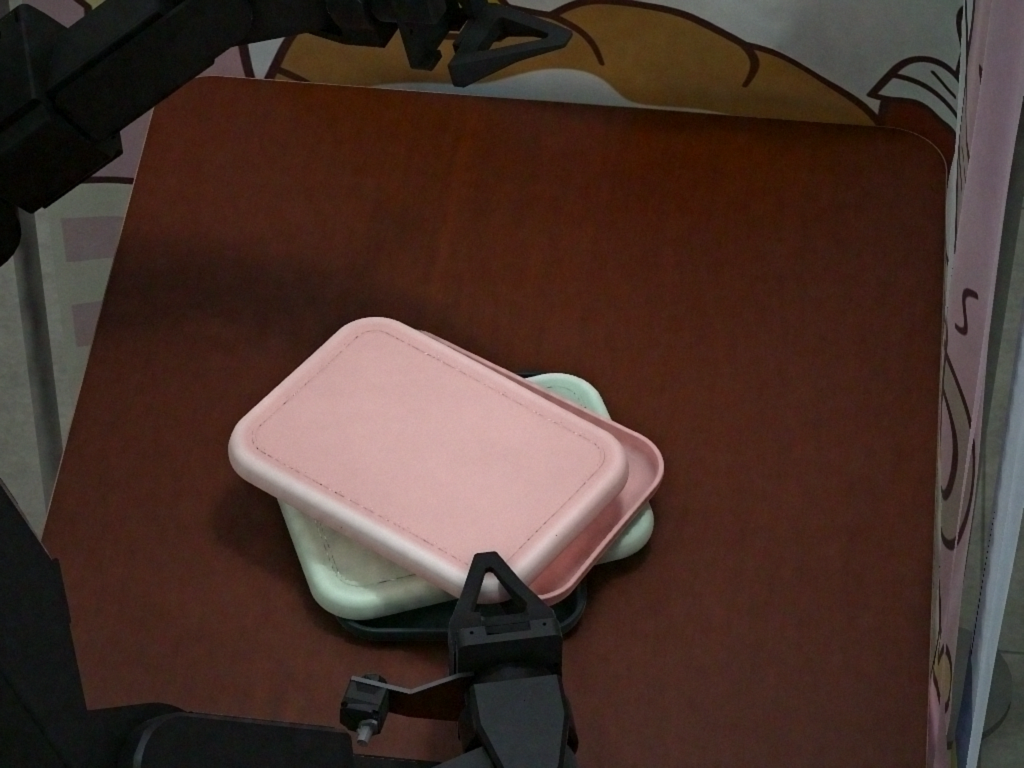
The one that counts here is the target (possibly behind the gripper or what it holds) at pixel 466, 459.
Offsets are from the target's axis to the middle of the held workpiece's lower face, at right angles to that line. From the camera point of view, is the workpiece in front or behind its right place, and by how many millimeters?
In front, 18 mm

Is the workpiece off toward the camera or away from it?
toward

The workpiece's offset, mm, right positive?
-25 mm

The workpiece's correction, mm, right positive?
25 mm

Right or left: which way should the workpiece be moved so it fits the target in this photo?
right

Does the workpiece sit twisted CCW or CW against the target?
It sits twisted 3° CW.

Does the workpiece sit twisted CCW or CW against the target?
It sits twisted 3° CW.
